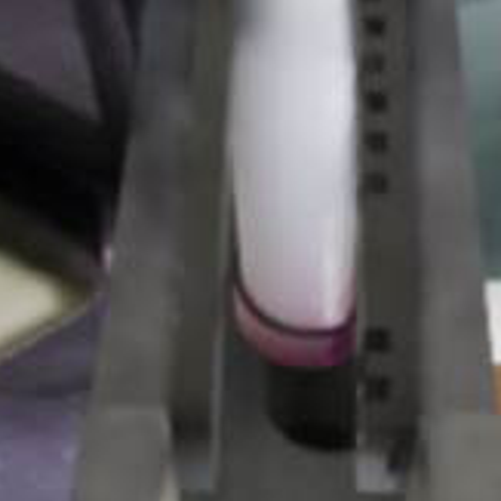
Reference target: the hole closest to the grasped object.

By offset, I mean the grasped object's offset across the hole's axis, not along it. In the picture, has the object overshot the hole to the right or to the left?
It has overshot to the left.
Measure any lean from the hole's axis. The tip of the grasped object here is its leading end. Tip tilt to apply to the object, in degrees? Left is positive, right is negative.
-4°
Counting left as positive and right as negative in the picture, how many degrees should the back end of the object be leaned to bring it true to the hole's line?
4°
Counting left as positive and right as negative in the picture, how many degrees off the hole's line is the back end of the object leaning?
-4°
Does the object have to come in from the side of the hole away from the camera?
Yes
